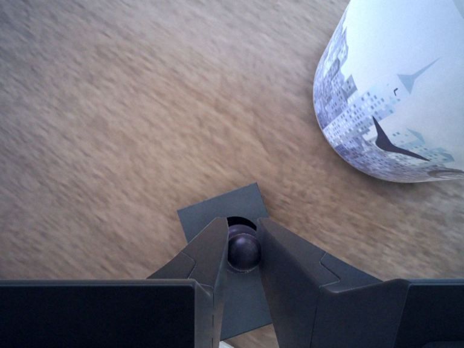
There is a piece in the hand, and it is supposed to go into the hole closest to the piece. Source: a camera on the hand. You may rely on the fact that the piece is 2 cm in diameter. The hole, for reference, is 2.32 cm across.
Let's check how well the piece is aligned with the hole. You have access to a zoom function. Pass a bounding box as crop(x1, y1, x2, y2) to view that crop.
crop(190, 190, 300, 300)
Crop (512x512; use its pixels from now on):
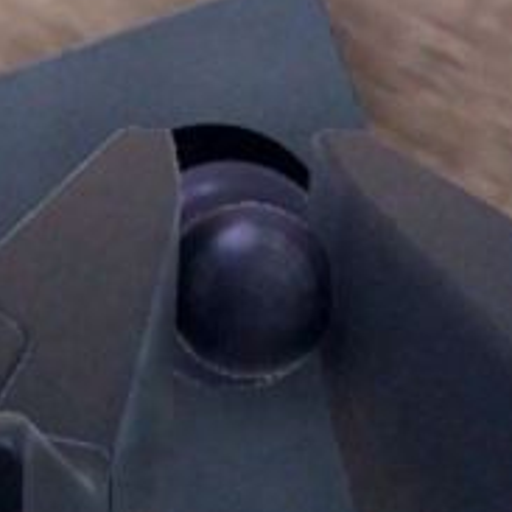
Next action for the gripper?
Tilt the piece's tail end 4° to the left and 7° toward the bottom of the picture, pivoting on its leading end. Move the piece 1.7 mm to the left and 1.8 mm toward the top of the picture. Then push it straight in.
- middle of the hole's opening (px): (211, 251)
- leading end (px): (229, 273)
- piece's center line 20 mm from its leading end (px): (244, 285)
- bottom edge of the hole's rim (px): (212, 381)
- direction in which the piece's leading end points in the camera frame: [-0.03, 0.20, 0.98]
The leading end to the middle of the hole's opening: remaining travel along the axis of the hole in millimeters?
Hard to tell when looking along the axis: about 0 to 8 mm. A side view would settle it.
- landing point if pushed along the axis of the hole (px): (230, 271)
